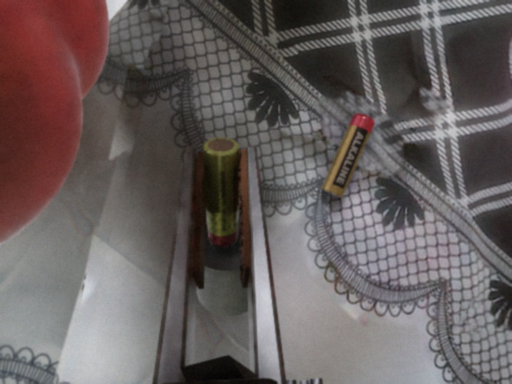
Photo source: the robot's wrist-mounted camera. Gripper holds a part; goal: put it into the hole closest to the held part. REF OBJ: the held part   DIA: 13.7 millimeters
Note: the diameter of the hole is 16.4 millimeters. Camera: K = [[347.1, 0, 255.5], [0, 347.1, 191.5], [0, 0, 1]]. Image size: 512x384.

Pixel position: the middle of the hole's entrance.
(227, 242)
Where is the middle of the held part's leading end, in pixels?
(223, 240)
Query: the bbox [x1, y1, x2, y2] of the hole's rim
[210, 230, 245, 255]
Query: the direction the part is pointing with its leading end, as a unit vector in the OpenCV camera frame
[-0.04, 0.80, 0.59]
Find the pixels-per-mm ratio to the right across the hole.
2.1
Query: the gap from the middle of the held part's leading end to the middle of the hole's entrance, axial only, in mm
3
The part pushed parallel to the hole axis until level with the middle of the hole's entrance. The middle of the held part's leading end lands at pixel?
(223, 244)
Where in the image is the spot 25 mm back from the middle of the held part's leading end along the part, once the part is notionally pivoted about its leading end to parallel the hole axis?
(220, 198)
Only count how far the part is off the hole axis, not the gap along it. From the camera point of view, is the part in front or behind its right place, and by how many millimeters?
In front, 1 mm
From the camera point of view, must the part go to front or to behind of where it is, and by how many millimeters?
To behind, 1 mm
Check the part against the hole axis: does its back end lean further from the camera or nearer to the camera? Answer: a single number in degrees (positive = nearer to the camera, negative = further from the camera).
-1
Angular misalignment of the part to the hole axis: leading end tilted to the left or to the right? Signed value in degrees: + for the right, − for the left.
-1
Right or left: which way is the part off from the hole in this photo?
It's off to the left.
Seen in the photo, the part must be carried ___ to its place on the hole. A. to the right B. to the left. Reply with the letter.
A
